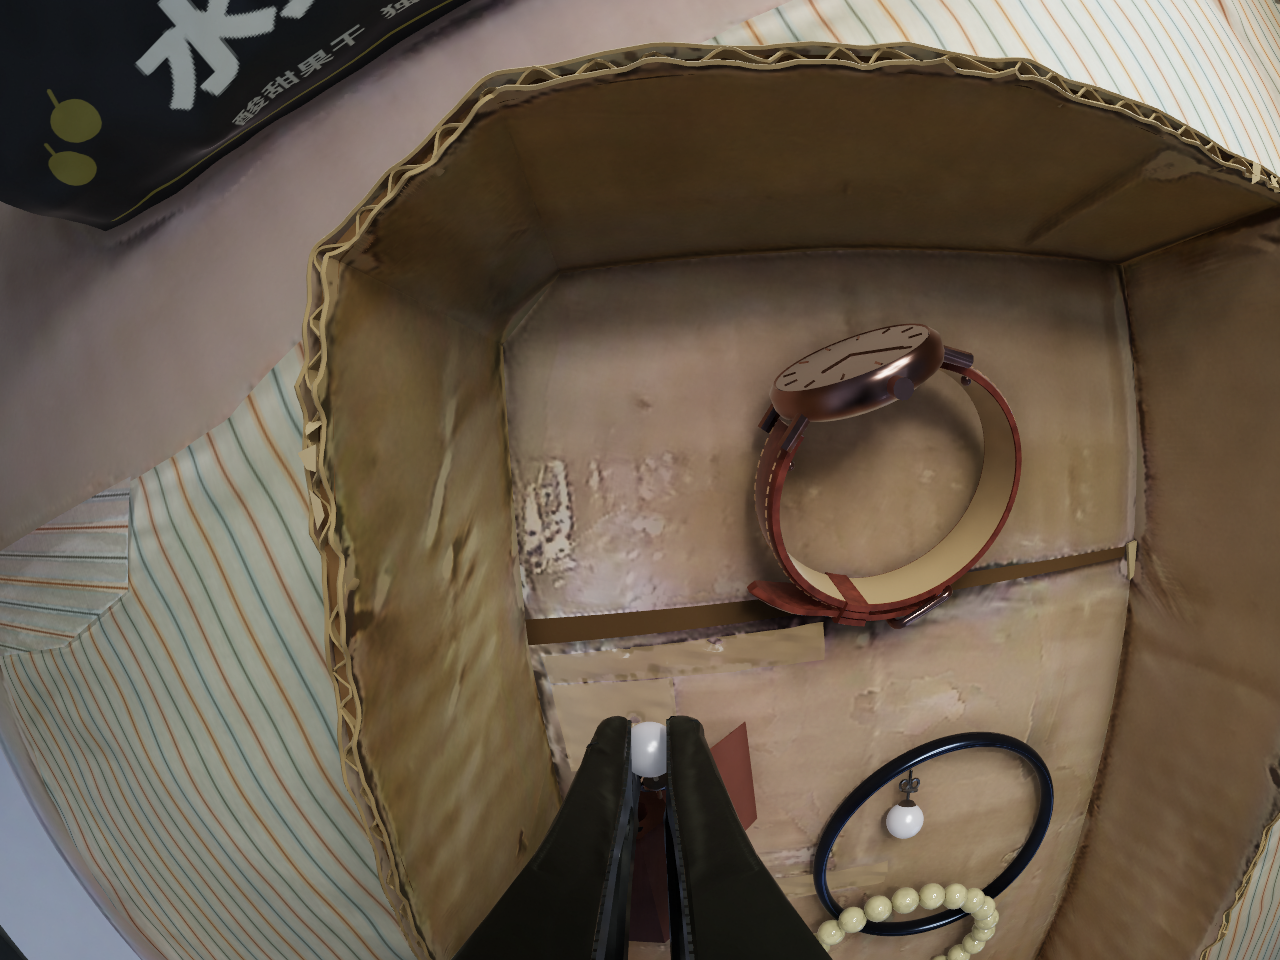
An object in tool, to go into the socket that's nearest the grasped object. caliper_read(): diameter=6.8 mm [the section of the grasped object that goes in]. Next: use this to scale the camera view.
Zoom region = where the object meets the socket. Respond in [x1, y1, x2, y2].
[600, 660, 780, 840]
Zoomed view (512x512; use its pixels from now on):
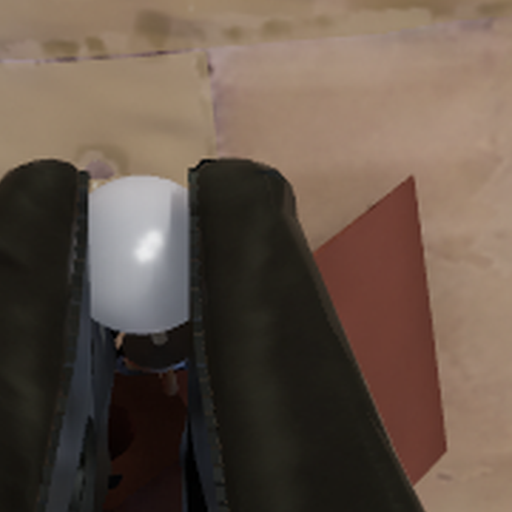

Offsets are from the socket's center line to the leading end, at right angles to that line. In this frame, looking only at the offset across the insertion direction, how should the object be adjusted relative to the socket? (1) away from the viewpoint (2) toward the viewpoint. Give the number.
1

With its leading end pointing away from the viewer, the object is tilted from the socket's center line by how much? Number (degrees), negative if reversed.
16

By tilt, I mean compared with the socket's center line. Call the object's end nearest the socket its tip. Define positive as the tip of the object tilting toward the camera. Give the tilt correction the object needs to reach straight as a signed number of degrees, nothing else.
16

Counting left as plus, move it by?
7 mm

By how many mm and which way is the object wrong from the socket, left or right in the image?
7 mm right
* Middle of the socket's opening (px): [74, 436]
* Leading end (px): [171, 392]
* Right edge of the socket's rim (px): [136, 423]
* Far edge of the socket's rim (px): [68, 401]
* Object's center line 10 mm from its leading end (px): [149, 293]
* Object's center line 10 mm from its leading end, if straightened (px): [145, 264]
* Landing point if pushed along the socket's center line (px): [180, 435]
